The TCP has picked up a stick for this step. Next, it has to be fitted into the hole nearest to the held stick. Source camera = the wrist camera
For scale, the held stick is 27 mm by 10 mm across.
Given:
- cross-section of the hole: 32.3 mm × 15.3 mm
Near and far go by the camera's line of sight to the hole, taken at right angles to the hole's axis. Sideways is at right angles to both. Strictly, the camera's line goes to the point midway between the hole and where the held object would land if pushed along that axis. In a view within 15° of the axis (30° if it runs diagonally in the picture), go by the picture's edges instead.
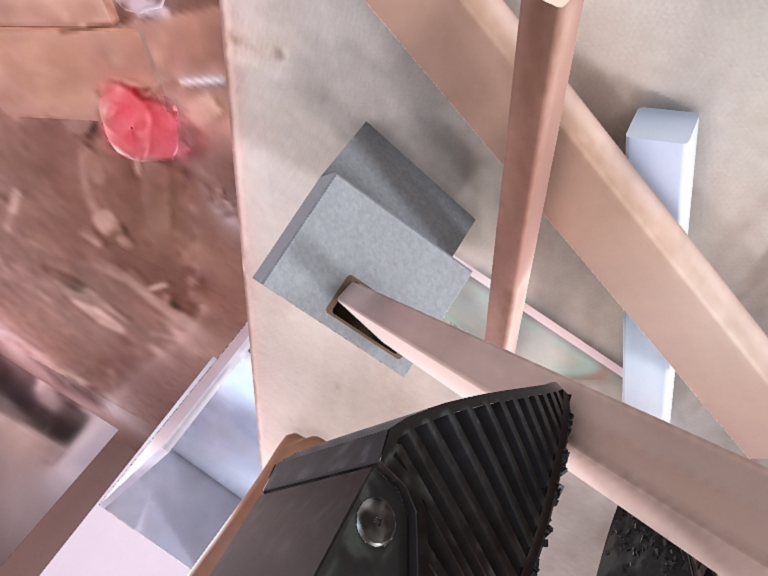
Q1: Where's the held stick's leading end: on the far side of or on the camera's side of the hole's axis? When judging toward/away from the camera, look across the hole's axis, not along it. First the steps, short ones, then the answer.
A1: Leading end at (369, 312), hole at (374, 317)
Gap along the axis ≈ 1.3 mm
Pushed straight in, it lands at (368, 312)
Its miss has a component of 7.9 px towards the camera
Scale that way ≈ 2.43 px/mm
Offset = 7.9 / 2.43 = 3.3 mm
So: camera's side
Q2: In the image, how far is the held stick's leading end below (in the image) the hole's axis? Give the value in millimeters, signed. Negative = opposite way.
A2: -0.9
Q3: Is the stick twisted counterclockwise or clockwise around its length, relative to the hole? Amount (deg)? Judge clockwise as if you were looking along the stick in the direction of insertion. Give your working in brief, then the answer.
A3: Across its leading end, its midline runs from (360, 322) to (377, 303)
Matched to the hole, that would run from (362, 323) to (376, 302)
So it's rolled about 9° clockwise
So: clockwise, 9 degrees
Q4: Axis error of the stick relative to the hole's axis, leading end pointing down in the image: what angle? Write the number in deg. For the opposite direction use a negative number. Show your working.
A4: Leading end at (369, 312)
50 mm back along its center line: (403, 332)
If it were straight, that would be at (406, 328)
The difference has a component of 4.4 px down in the image
At about 3.02 px/mm, that's 4.4 / 3.02 = 1.5 mm
Its tail end leans asin(1.5 / 50) = 2° that way, so its leading end points up in the image
So: -2
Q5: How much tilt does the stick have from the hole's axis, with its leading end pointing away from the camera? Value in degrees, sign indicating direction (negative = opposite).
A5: 0
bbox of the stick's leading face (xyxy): [336, 280, 401, 344]
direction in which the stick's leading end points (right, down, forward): [-0.25, -0.10, 0.96]
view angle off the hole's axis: 16 degrees
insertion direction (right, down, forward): [-0.26, -0.08, 0.96]
